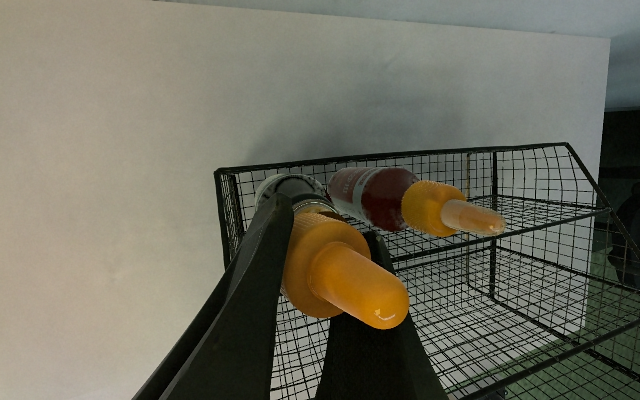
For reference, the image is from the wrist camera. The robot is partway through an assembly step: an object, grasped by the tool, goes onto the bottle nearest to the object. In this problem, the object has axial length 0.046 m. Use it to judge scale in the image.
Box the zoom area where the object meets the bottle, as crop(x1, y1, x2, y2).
crop(170, 130, 440, 400)
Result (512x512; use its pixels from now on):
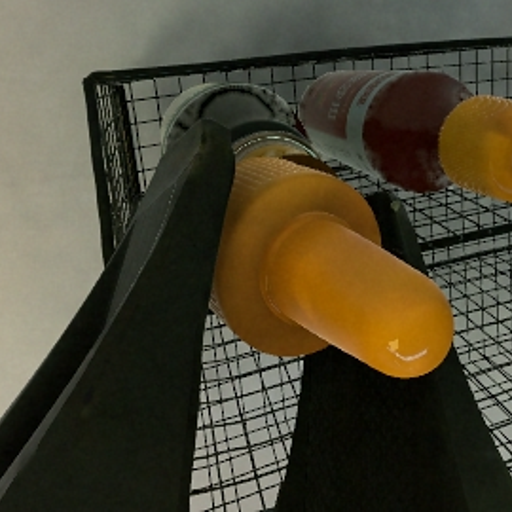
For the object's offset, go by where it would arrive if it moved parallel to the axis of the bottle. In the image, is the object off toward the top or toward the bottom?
Bottom
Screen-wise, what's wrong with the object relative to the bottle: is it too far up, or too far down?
It's too far down on the screen.
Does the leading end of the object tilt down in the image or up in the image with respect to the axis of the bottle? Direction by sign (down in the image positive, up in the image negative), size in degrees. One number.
4
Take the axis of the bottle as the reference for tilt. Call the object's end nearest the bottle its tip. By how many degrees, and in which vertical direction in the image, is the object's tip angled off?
4° down
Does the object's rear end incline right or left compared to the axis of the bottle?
right
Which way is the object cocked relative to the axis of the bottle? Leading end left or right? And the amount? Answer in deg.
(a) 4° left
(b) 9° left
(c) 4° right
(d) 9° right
b
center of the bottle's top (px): (293, 209)
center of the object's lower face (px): (260, 237)
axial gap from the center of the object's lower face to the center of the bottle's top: 10 mm
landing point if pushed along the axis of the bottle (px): (250, 222)
